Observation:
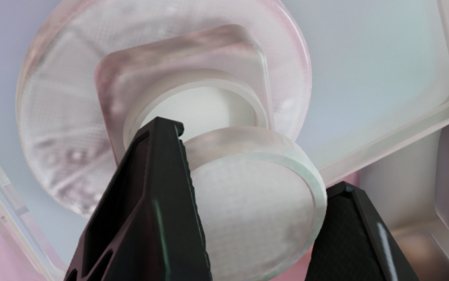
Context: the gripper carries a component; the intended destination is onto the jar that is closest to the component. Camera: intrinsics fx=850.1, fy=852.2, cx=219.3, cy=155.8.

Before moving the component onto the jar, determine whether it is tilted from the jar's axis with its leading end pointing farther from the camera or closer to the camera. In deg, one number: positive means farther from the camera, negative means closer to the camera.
1.3

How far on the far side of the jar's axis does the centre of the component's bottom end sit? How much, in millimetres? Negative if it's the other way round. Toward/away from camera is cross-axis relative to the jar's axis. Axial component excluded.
2.1

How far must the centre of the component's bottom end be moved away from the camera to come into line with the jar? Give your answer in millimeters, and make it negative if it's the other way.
-2.1

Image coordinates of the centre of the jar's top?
(199, 139)

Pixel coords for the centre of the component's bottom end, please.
(227, 202)

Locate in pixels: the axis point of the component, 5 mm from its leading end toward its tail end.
(235, 220)

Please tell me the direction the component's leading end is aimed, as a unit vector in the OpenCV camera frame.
[-0.28, -0.55, 0.79]

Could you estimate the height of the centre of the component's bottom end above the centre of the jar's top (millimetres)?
15.8

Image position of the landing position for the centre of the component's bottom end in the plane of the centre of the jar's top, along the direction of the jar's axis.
(202, 148)
